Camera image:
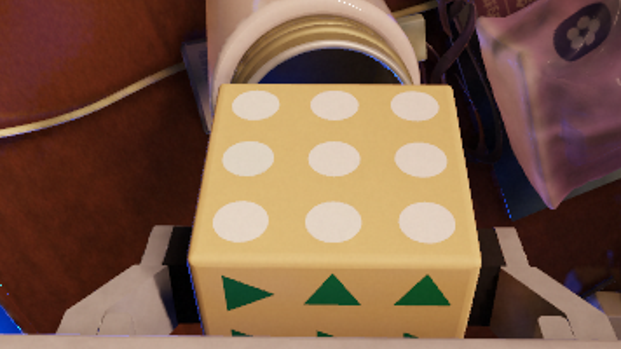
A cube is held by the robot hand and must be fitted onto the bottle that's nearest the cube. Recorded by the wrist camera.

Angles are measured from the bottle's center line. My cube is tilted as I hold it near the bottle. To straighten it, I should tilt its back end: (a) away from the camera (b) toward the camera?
b
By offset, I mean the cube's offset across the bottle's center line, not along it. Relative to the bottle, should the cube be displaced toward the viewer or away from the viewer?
Toward the viewer
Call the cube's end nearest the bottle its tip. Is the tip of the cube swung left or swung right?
It's swung right.
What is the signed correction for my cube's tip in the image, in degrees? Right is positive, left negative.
-12°
